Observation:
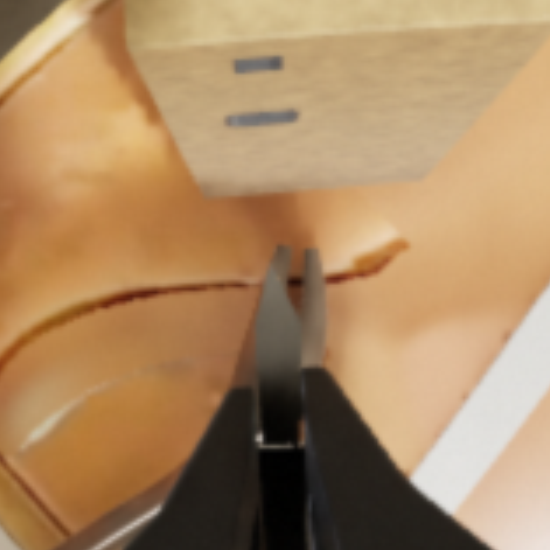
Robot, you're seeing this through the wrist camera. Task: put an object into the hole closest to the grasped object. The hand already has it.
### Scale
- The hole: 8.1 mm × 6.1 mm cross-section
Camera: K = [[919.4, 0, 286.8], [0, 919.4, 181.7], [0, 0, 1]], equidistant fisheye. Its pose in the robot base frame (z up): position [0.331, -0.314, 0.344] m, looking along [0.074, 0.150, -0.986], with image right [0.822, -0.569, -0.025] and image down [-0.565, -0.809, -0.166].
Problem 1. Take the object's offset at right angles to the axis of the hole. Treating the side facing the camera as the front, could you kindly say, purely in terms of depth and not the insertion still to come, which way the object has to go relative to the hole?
Toward the front
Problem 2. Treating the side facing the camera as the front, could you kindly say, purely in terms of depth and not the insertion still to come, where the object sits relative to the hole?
Behind it
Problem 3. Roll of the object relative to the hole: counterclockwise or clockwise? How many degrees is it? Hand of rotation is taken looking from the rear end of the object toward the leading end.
Unclear from this view: somewhere between 14° clockwise and 17° counterclockwise. I'd look again from closer, or from another side.
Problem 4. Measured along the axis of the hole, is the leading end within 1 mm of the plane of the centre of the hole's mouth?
No
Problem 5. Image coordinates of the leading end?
(271, 262)
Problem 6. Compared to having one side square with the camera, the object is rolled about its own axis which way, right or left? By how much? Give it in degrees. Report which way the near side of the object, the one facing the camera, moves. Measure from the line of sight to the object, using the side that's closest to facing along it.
Can't tell exactly from this view: probably between 17° left and 14° right. I'd look again from closer, or from another side.
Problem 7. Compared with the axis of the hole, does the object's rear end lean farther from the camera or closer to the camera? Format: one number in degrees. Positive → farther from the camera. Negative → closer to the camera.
2
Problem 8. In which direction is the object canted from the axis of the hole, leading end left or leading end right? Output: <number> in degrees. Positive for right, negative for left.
1
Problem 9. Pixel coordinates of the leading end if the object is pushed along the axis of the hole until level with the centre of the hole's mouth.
(260, 129)
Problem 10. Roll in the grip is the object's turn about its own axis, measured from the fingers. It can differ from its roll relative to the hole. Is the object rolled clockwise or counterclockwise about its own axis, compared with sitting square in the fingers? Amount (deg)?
Hard to tell from this view: probably between 3° clockwise and 28° counterclockwise. A closer look or another angle would help.
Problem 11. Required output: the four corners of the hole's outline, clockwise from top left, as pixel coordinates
(229, 115), (294, 110), (293, 122), (231, 127)
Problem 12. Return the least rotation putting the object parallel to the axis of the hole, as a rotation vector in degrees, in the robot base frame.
[-1, 1, 2]
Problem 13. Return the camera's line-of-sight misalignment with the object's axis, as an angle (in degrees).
87
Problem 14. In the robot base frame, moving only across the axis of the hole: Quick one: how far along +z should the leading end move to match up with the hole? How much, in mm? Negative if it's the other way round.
6.0
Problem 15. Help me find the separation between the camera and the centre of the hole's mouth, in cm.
11.7 cm
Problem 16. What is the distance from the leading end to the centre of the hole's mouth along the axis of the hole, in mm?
17.8
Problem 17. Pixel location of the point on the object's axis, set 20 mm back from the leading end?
(280, 414)
